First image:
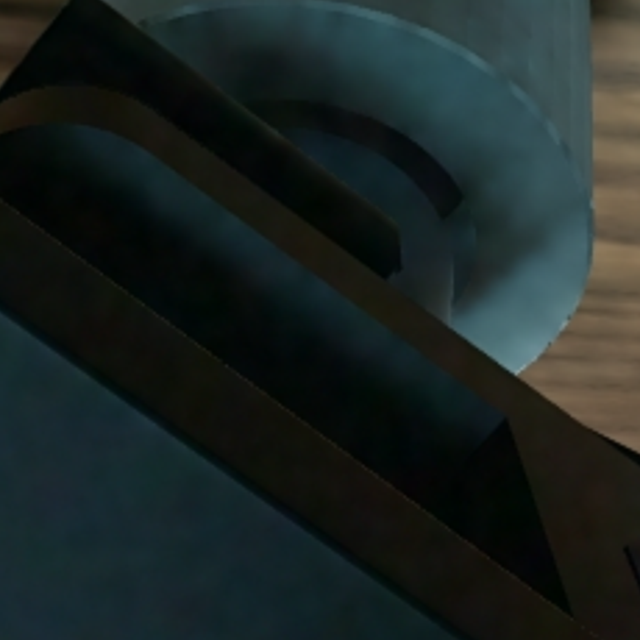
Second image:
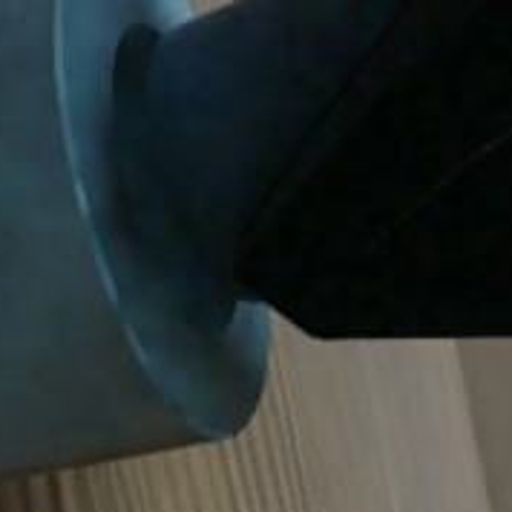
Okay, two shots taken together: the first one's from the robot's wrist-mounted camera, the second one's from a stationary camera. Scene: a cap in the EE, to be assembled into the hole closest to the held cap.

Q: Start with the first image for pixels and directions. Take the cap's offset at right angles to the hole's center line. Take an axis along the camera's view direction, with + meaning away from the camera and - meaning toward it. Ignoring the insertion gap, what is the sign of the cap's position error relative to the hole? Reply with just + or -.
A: -
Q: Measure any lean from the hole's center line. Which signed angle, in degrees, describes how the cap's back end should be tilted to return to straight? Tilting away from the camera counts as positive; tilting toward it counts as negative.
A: +11°
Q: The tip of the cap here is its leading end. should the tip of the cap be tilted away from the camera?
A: no
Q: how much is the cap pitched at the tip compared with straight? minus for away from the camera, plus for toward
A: -11°
